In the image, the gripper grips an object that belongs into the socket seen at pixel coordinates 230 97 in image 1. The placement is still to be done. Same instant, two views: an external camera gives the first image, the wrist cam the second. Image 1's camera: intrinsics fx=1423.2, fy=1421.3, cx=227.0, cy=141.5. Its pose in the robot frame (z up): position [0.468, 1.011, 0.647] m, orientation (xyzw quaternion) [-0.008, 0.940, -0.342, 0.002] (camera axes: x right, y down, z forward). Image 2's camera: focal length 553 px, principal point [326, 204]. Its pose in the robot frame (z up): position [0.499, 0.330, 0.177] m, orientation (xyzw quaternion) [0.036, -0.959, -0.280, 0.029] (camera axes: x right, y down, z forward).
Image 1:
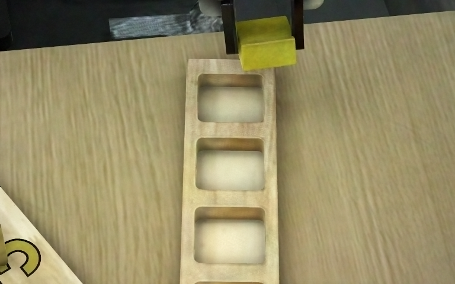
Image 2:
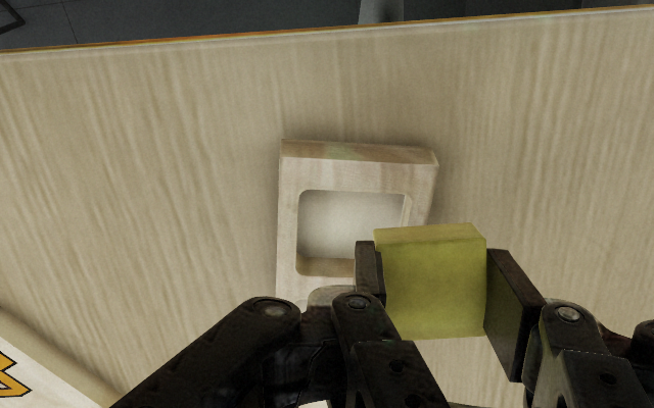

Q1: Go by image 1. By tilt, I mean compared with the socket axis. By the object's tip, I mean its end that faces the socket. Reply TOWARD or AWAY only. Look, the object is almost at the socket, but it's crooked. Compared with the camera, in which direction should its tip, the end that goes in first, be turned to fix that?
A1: AWAY

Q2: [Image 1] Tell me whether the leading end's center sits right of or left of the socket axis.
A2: Right

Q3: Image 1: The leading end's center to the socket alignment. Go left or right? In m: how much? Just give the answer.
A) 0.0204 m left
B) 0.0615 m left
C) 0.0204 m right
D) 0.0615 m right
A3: A

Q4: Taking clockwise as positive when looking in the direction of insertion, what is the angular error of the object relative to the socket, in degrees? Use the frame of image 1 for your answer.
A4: -9°

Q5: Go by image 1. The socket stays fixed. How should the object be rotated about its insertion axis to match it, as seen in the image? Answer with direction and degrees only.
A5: clockwise 9 degrees

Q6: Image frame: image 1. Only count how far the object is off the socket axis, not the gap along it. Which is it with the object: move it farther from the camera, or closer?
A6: Move it closer to the camera, 8.3 mm.

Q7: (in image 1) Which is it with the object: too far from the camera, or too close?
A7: Too far from the camera, 8.3 mm.

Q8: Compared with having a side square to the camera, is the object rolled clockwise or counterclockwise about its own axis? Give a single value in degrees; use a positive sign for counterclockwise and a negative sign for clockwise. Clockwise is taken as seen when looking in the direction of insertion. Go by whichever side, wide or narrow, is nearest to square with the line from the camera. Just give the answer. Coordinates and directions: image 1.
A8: +7

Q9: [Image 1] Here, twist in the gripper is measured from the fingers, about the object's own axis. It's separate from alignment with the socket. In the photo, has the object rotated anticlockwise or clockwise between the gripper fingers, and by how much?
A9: It has rotated 7° anticlockwise between the fingers.

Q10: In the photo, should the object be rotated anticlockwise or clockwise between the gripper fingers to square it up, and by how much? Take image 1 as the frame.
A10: It should be rotated 7° clockwise between the fingers.
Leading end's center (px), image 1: [265, 56]
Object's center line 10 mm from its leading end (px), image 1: [264, 41]
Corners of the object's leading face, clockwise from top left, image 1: [235, 47], [287, 40], [296, 65], [243, 72]
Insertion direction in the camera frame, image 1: [0.00, 0.64, 0.77]
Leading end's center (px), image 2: [424, 270]
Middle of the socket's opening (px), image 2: [351, 237]
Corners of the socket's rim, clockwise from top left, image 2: [299, 188], [413, 195], [396, 280], [293, 275]
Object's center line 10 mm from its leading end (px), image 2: [428, 282]
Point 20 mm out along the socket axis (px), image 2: [355, 272]
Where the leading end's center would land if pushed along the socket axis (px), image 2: [409, 221]
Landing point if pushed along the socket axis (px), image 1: [264, 87]
